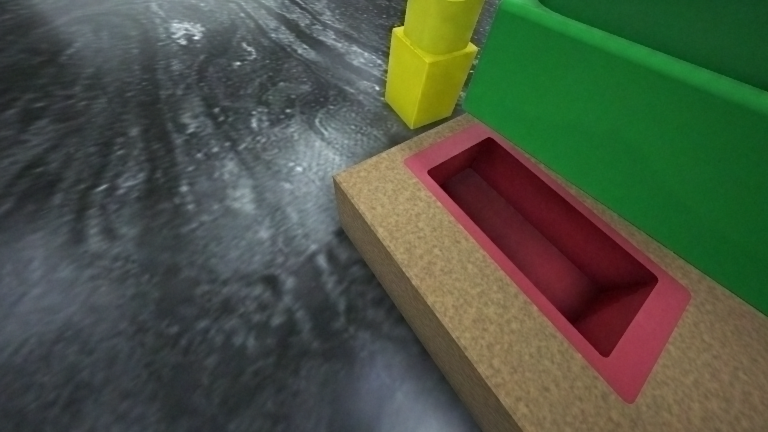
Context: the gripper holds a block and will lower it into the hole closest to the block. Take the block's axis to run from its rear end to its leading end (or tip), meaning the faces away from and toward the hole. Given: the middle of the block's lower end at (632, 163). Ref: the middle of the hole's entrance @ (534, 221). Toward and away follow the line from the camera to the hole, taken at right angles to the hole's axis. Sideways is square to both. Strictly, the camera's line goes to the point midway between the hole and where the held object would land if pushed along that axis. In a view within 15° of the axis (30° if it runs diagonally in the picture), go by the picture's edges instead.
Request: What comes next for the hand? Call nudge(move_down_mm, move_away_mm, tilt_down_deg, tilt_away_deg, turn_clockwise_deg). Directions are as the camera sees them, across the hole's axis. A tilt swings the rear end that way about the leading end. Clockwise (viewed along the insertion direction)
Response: nudge(-1.3, 0.8, 5, 0, 1)
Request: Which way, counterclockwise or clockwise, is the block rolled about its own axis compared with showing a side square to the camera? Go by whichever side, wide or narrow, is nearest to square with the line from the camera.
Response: Counterclockwise
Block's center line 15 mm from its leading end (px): (737, 84)
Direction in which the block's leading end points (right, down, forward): [-0.05, 0.54, 0.84]
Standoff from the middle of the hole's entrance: 27.9 mm
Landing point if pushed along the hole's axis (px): (535, 225)
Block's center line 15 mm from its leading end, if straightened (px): (747, 89)
